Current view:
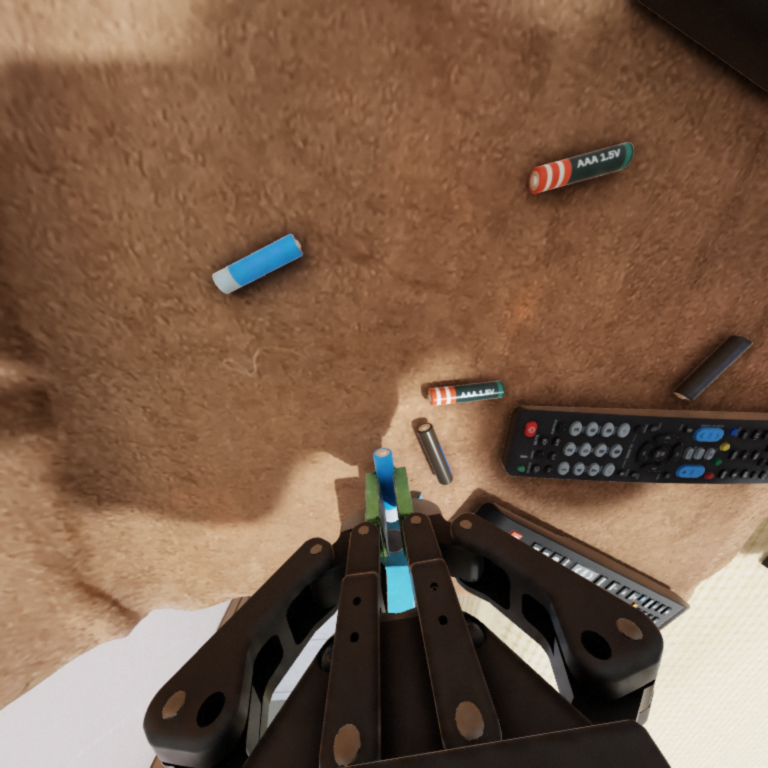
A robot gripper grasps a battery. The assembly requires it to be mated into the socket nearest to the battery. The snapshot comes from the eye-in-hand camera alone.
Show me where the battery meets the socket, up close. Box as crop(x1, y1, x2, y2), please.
crop(330, 450, 450, 570)
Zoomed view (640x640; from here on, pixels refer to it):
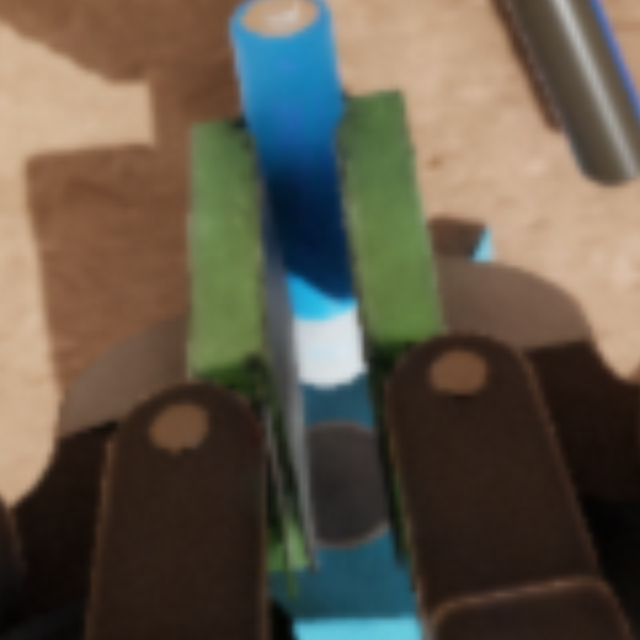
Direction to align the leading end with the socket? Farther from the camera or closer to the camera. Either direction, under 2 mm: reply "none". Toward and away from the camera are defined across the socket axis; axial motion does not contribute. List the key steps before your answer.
Leading end at [330, 351], socket at [336, 481]
Gap along the axis ≈ 9.3 mm
Pushed straight in, it lands at [334, 415]
Its miss has a component of 66.7 px farther from the camera
Scale that way ≈ 7.76 px/mm
Offset = 66.7 / 7.76 = 8.6 mm
Answer: closer
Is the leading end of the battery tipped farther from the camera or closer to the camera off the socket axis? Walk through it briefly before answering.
If it were straight, the battery would be seen about 45° from end-on
It's seen about 46° from end-on
Its tail end leans 46 - 45 = 1° farther from the camera, so its leading end points closer to the camera
Answer: closer
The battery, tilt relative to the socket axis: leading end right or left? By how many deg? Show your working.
Leading end at [330, 351]
30 mm back along its center line: [296, 123]
If it were straight, that would be at [315, 126]
The difference has a component of 19.0 px left
At about 9.57 px/mm, that's 19.0 / 9.57 = 2.0 mm
Its tail end leans asin(2.0 / 30) = 4° that way, so its leading end points right
Answer: right, 4°
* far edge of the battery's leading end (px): [327, 316]
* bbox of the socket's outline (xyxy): [271, 426, 402, 542]
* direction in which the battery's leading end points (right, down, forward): [0.13, 0.94, 0.30]
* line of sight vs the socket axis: 40°
